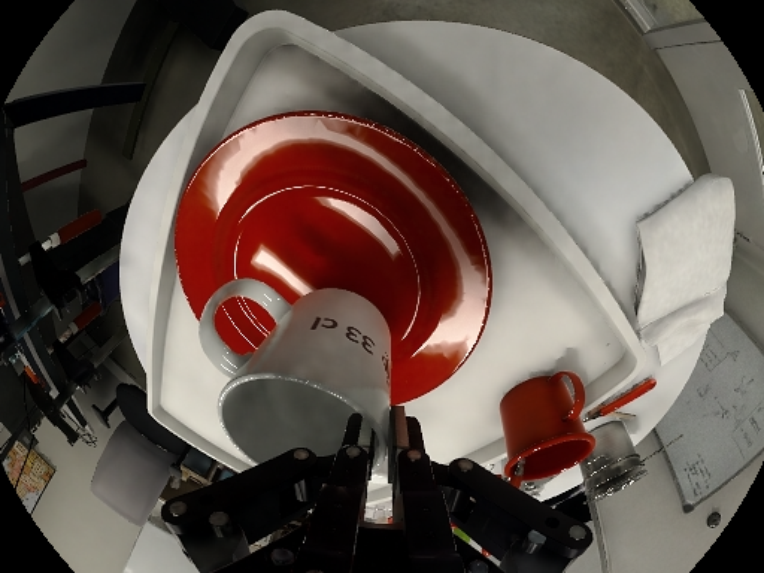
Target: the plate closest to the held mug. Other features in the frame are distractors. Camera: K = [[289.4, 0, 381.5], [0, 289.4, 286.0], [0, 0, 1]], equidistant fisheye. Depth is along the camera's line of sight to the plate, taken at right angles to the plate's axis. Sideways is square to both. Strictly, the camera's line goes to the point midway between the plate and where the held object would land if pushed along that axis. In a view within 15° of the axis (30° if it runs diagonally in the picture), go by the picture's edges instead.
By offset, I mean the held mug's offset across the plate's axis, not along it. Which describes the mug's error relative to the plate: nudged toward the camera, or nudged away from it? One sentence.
It's nudged away from the camera.
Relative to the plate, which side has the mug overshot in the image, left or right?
Right
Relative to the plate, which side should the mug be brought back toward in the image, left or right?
Left
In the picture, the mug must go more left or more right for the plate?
More left
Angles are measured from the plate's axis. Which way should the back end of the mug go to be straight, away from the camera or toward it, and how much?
Away from the camera, 11.2 degrees.
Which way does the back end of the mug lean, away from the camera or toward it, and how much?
Toward the camera, 11.2 degrees.
